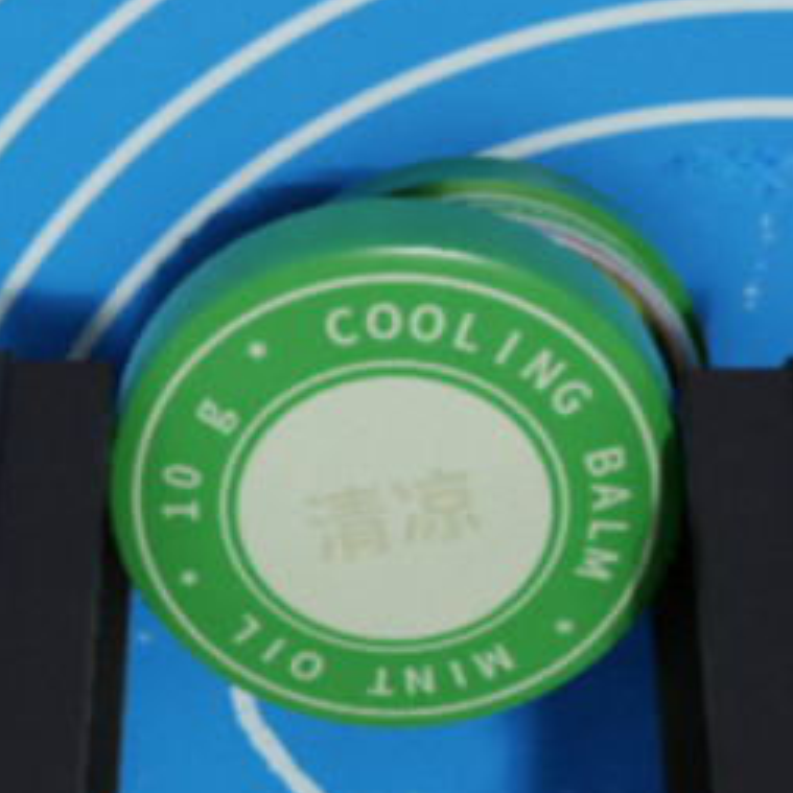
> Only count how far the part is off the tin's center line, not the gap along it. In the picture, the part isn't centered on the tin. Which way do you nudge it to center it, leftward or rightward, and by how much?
Rightward, 6.9 mm

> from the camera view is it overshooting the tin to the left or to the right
to the left

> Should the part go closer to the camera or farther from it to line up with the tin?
Farther

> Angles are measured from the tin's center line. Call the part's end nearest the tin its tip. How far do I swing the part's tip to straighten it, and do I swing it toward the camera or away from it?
4°, away from the camera

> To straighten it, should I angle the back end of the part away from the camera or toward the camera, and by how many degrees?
Toward the camera, 4 degrees

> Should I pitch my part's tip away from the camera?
Yes.
